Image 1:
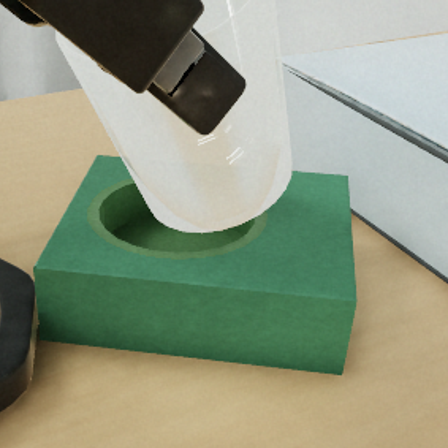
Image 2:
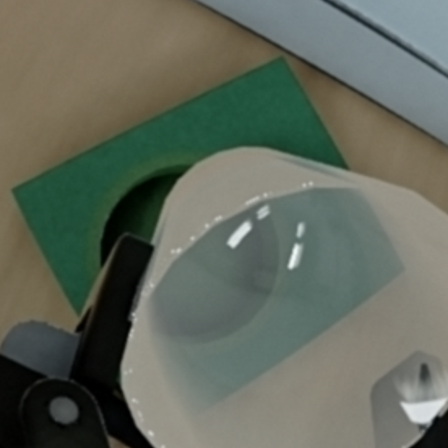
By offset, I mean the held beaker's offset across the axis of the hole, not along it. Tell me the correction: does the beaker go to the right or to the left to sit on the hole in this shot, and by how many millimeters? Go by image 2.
To the left, 16 millimeters
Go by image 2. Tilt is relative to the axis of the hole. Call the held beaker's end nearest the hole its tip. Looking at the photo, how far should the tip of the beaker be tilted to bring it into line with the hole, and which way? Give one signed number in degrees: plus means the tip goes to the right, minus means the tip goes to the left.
-5°
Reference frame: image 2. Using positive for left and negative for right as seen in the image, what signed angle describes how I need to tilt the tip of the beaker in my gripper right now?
5°
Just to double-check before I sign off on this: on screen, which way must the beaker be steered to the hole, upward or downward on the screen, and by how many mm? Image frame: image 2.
Downward, 6 mm
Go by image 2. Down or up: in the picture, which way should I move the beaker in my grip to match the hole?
down
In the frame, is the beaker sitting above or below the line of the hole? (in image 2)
Above
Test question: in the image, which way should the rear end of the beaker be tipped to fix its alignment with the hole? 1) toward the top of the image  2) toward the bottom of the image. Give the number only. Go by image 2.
1
